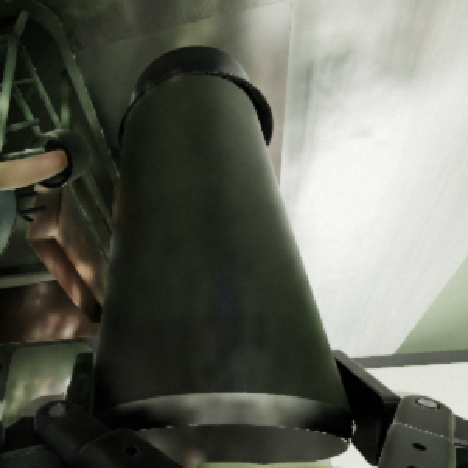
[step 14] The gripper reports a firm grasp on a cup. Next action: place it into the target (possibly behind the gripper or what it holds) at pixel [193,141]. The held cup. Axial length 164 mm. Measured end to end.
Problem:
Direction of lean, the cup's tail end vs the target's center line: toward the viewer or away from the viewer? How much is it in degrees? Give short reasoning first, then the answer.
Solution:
If it were straight, the cup would be seen about 40° from end-on
It's seen about 39° from end-on
Its tail end leans 40 - 39 = 1° toward the viewer, so its leading end points away from the viewer
=> 1° toward
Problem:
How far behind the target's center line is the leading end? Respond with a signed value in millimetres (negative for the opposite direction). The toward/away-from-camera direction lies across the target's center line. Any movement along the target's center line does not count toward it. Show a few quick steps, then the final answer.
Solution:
Leading end at (189,134), target at (193,141)
Gap along the axis ≈ 4.4 mm
Pushed straight in, it lands at (188,129)
Its miss has a component of 13.0 px toward the viewer
Scale that way ≈ 1.42 px/mm
Offset = 13.0 / 1.42 = 9.2 mm
=> -9.2
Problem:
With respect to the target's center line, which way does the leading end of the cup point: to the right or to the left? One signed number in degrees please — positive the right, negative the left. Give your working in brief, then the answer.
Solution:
Leading end at (189,134)
50 mm back along its center line: (195,203)
If it were straight, that would be at (196,205)
The difference has a component of 0.6 px to the left
At about 2.14 px/mm, that's 0.6 / 2.14 = 0.3 mm
Its tail end leans asin(0.3 / 50) = 0° that way
=> 0
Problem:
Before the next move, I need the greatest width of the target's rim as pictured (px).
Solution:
149
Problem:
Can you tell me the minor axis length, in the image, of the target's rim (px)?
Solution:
114
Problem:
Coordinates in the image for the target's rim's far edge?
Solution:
(198,191)
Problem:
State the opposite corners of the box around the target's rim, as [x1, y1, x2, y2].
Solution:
[121, 75, 268, 191]
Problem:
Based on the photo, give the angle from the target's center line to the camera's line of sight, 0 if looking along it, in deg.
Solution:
41
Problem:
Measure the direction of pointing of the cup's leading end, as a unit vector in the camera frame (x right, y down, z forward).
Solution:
[0.02, -0.82, 0.57]
